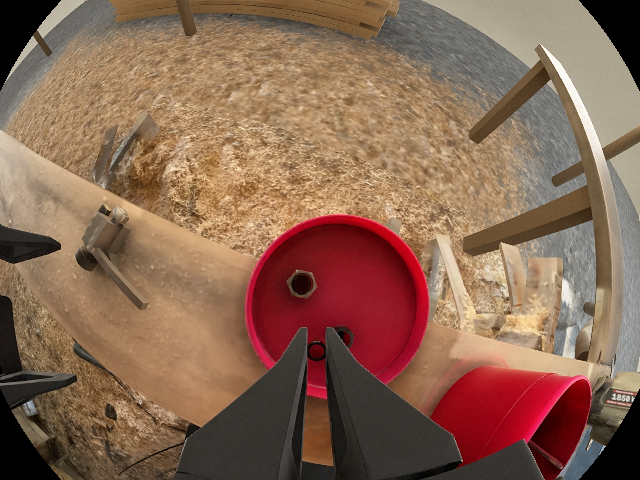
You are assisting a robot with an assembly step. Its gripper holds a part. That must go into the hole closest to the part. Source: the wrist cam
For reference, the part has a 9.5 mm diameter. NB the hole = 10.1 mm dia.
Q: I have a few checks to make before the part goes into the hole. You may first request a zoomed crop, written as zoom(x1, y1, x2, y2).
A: zoom(250, 290, 360, 400)
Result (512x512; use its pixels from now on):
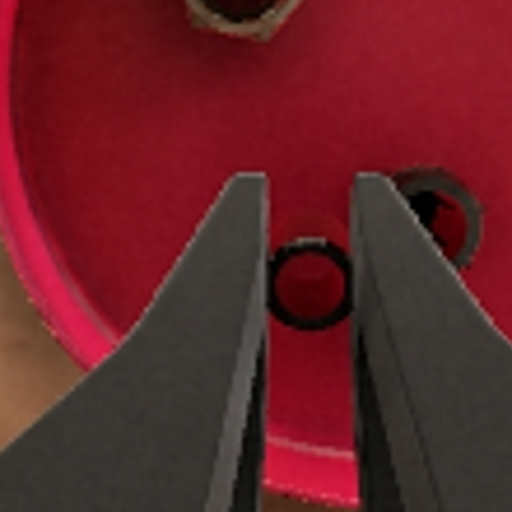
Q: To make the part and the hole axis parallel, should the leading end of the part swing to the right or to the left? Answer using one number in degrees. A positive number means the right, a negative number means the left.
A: -6
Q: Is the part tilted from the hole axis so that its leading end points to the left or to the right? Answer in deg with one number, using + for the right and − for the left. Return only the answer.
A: +6
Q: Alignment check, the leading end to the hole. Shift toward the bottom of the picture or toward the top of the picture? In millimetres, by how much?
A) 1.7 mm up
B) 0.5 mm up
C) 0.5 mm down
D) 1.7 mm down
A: D
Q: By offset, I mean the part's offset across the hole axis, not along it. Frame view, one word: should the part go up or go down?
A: down
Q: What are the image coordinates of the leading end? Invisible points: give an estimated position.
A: (308, 251)
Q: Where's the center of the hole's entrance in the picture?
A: (428, 229)
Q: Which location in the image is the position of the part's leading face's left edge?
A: (264, 251)
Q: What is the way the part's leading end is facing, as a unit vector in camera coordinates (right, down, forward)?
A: [-0.02, 0.20, 0.98]
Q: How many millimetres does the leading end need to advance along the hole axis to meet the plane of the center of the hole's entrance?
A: 19.5 mm
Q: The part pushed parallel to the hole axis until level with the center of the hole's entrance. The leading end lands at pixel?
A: (292, 220)
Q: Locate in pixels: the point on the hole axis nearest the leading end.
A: (465, 260)
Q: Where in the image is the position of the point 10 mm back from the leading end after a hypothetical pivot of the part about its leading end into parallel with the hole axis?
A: (319, 271)
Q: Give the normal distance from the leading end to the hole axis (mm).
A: 17.4 mm
